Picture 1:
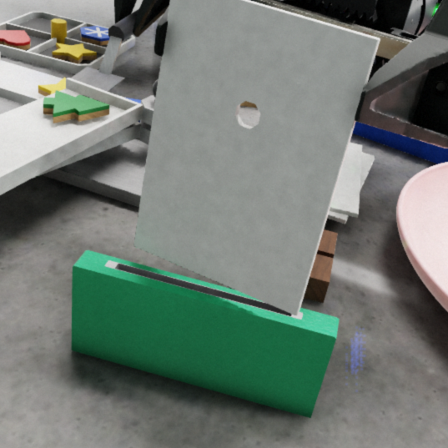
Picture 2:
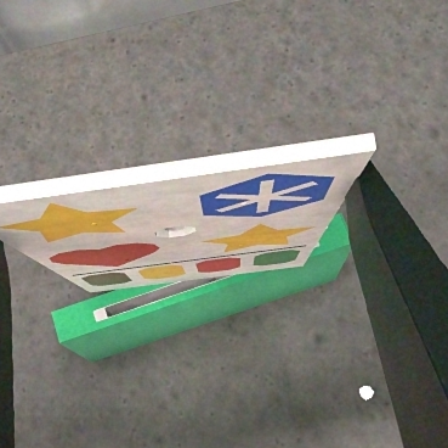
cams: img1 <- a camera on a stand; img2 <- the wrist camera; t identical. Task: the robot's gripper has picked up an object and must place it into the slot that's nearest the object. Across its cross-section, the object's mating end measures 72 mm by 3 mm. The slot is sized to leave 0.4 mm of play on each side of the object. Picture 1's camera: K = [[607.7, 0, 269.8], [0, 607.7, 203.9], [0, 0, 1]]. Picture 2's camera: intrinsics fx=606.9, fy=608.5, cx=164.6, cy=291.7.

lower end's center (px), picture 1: [213, 278]
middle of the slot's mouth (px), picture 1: [203, 289]
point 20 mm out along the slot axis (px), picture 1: [209, 249]
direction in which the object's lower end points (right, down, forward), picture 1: [-0.22, 0.88, 0.42]
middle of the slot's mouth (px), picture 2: [205, 278]
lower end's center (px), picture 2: [194, 275]
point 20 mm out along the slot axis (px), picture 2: [201, 261]
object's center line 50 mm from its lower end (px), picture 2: [181, 242]
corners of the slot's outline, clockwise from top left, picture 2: [104, 307], [304, 239], [308, 249], [107, 317]
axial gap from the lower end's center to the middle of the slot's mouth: 0.007 m
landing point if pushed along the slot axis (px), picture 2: [195, 280]
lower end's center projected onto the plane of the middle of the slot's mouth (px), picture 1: [211, 292]
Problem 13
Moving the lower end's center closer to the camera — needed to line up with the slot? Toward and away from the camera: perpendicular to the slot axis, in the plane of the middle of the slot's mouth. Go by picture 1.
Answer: no
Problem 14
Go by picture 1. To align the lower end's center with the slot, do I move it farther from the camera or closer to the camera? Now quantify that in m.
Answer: farther, 0.001 m
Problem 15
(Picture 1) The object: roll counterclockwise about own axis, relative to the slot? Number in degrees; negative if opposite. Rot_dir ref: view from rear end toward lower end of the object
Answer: -12
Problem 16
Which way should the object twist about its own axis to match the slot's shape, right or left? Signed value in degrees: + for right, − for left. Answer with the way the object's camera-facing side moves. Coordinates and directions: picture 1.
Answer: 12
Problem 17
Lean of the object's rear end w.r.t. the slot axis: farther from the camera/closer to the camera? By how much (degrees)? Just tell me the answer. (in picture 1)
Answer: farther, 6 deg
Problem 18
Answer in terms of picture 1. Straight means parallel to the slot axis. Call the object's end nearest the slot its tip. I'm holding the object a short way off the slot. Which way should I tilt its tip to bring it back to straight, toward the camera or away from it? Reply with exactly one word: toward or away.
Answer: away
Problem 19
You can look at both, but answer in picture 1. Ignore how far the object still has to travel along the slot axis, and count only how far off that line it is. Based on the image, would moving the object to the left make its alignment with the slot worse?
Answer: No
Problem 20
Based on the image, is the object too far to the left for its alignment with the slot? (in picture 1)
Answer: No
